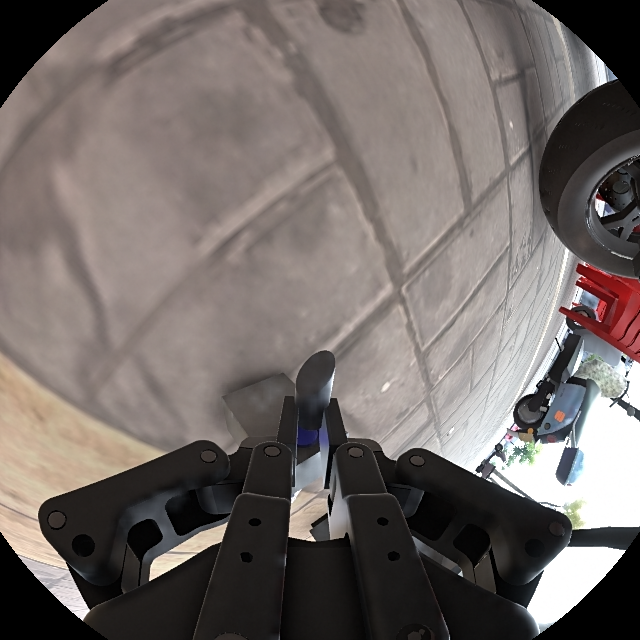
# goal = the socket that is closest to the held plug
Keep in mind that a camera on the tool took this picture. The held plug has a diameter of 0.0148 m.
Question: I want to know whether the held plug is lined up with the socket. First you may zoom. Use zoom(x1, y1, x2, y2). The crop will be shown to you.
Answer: zoom(240, 310, 410, 480)
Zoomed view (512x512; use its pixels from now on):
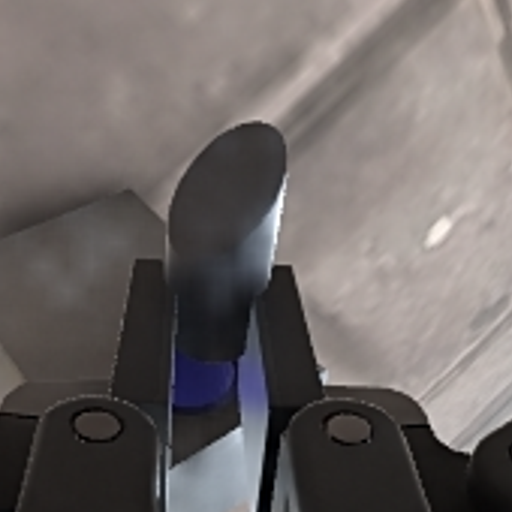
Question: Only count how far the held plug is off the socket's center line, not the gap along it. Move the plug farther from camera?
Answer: Yes
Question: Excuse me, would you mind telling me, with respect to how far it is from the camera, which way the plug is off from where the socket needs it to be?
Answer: Too near the camera
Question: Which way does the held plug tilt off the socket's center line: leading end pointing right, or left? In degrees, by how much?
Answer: 0 deg
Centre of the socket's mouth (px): (186,369)
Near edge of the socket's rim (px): (182,406)
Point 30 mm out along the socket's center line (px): (198,240)
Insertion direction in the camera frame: [-0.10, 0.88, 0.47]
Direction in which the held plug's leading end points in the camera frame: [-0.09, 0.88, 0.47]
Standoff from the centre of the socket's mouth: 12.1 mm
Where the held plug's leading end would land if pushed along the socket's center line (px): (204,379)
